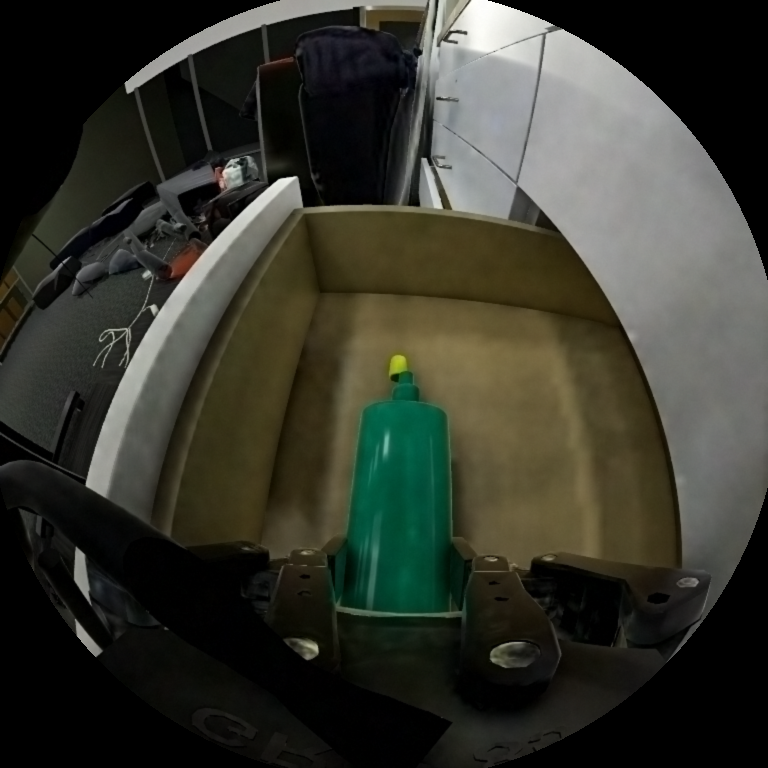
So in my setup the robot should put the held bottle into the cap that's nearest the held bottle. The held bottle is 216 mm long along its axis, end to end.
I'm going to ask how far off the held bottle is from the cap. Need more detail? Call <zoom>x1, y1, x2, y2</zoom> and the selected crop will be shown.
<zoom>350, 340, 450, 440</zoom>
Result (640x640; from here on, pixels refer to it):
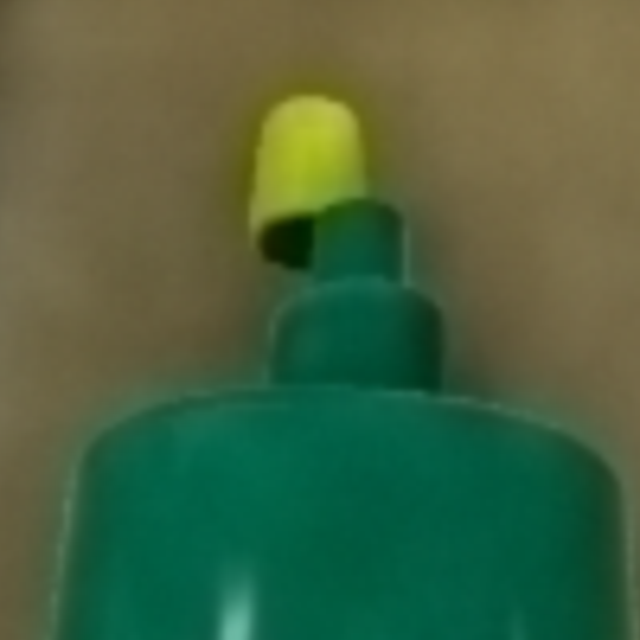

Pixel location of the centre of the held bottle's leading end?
[359, 228]

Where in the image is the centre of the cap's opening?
[309, 244]

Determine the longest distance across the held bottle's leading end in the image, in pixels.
93

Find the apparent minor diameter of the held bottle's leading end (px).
58

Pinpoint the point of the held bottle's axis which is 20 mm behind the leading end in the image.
[356, 408]

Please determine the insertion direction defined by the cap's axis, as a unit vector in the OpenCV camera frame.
[0.05, -0.86, 0.50]

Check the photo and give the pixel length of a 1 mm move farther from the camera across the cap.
5.3

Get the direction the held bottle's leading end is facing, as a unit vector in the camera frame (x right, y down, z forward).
[0.06, -0.80, 0.60]

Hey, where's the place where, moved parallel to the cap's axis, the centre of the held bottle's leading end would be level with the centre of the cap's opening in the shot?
[360, 199]

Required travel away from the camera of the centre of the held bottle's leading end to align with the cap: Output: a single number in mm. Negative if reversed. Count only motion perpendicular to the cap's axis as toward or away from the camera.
8

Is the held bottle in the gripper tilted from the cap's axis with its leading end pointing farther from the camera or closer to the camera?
farther

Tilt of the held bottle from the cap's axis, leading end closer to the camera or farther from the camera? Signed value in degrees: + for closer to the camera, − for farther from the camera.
-7
